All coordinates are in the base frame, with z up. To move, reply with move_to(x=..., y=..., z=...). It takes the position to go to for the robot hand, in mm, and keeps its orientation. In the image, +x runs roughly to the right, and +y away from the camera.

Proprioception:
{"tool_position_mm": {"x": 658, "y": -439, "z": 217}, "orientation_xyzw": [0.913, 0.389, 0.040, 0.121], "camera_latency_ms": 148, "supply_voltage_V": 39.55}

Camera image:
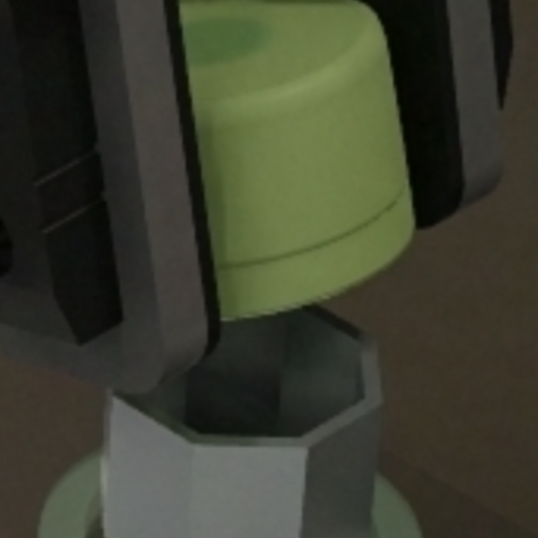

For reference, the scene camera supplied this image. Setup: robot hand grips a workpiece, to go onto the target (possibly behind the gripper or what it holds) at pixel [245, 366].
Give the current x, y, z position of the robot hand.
{"x": 658, "y": -439, "z": 217}
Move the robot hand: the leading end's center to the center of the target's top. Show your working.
Now at {"x": 658, "y": -439, "z": 217}
Move by {"x": 2, "y": 2, "z": -14}
x: 658 + 2 = 660
y: -439 + 2 = -437
z: 217 - 14 = 203
Answer: move_to(x=660, y=-437, z=203)
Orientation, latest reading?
[0.913, 0.389, 0.040, 0.121]
